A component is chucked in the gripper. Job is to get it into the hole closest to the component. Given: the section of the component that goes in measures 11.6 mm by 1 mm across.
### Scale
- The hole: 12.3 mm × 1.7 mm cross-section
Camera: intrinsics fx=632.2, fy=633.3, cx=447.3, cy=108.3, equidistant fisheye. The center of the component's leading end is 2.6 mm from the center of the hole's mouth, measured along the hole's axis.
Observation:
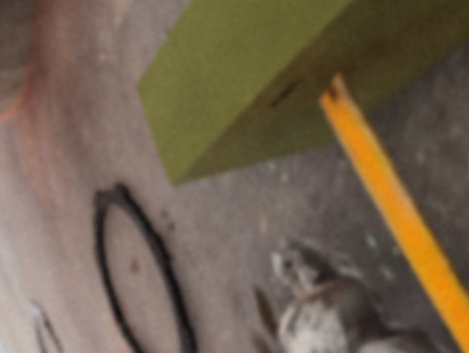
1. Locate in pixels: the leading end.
[329, 86]
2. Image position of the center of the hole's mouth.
[287, 91]
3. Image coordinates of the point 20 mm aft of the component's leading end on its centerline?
[382, 180]
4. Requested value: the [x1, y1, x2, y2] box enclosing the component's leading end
[317, 71, 342, 100]
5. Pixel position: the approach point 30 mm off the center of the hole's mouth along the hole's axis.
[353, 239]
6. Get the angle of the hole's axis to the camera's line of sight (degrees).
72.9
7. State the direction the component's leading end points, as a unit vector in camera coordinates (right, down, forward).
[-0.51, -0.85, 0.16]
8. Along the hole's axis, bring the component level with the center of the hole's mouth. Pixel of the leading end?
[323, 74]
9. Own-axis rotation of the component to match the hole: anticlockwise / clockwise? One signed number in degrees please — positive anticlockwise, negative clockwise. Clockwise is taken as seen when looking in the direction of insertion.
-13.1
